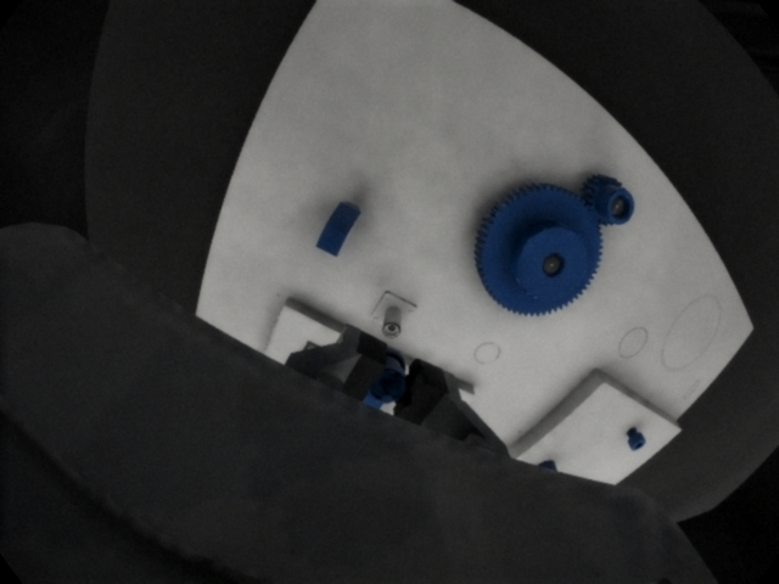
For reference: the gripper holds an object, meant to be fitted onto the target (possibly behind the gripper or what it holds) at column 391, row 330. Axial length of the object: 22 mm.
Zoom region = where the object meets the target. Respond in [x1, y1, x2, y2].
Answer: [310, 270, 490, 450]
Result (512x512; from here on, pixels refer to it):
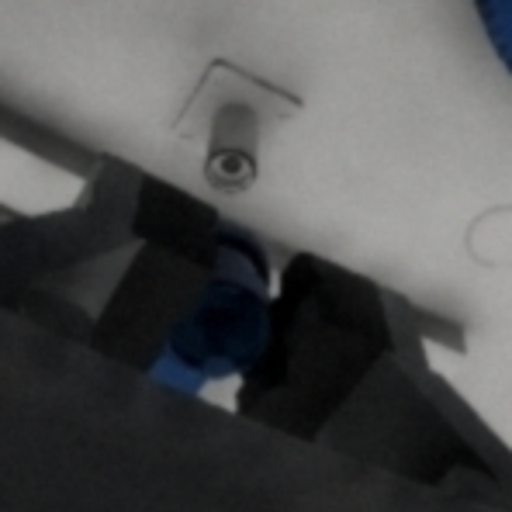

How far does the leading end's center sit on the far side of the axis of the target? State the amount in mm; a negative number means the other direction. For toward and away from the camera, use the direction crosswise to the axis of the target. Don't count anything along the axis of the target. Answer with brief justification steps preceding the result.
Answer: Leading end at [212, 269], target at [230, 172]
Gap along the axis ≈ 30.2 mm
Pushed straight on, it lands at [227, 145]
Its miss has a component of 26.3 px to the near side
Scale that way ≈ 5.3 px/mm
Offset = 26.3 / 5.3 = 5.0 mm
Final answer: -5.0

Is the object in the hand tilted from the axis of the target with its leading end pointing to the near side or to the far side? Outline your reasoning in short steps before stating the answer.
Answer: If it were straight, the object would be seen about 40° from end-on
It's seen about 29° from end-on
Its back end leans 40 - 29 = 11° to the near side, so its leading end points to the far side
Final answer: far side
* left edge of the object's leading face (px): [156, 264]
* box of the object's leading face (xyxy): [156, 219, 269, 316]
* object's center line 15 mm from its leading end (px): [215, 331]
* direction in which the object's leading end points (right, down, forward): [-0.03, -0.27, 0.96]
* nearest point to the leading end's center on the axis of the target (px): [216, 298]
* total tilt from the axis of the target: 13°
